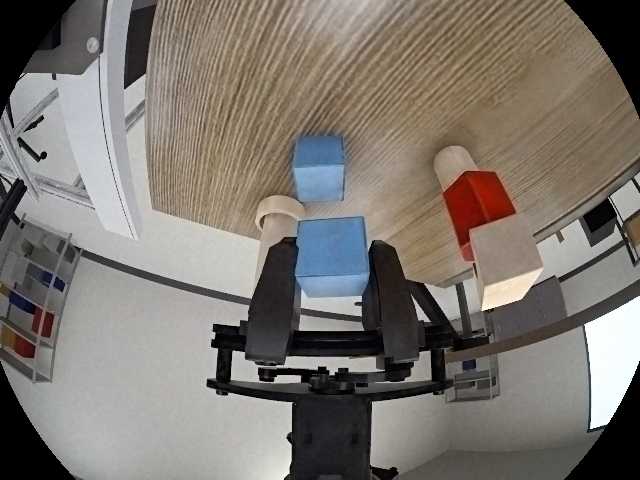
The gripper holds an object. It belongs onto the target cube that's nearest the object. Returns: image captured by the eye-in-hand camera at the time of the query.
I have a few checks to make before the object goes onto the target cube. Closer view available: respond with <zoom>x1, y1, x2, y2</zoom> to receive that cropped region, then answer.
<zoom>230, 110, 440, 320</zoom>
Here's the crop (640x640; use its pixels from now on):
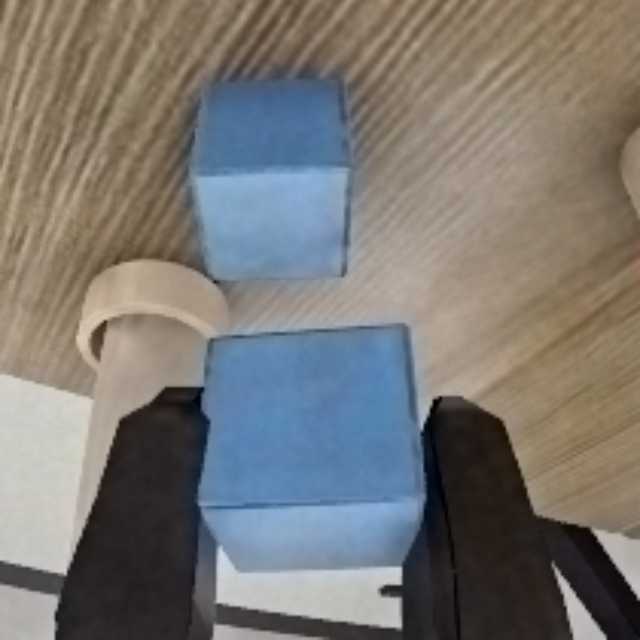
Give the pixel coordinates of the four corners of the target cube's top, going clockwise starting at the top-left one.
(186, 171), (354, 167), (349, 281), (207, 283)
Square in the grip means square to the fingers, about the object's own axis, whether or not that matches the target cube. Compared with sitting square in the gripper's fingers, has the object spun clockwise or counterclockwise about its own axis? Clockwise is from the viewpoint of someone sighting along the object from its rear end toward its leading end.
Counterclockwise
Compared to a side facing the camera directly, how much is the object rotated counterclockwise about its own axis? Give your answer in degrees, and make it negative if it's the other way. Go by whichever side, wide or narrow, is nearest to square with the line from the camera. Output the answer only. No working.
5
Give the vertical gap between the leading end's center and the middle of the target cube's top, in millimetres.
34
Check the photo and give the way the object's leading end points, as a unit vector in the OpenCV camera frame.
[0.02, -0.86, 0.51]
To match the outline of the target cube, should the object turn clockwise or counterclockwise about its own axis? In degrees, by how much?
5° clockwise
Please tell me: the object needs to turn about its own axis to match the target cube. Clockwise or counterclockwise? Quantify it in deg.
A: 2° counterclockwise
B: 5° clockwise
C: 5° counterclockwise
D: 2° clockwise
B
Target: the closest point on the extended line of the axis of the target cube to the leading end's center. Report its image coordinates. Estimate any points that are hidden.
(269, 383)
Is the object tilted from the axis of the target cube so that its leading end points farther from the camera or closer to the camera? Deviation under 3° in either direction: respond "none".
none
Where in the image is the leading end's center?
(315, 382)
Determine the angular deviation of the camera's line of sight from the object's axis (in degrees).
58
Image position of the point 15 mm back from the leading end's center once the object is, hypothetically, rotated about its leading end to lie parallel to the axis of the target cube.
(316, 467)
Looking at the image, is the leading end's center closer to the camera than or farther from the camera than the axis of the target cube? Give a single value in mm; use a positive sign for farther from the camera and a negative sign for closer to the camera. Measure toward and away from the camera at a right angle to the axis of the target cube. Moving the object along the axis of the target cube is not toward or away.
0
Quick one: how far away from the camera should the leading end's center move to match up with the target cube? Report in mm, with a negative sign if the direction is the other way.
0
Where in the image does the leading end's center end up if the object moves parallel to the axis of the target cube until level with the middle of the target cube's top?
(313, 228)
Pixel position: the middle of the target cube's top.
(274, 229)
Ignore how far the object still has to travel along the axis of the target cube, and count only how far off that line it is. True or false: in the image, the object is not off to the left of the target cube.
True
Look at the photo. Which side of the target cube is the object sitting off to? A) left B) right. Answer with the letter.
B
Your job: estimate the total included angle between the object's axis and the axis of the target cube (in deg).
1
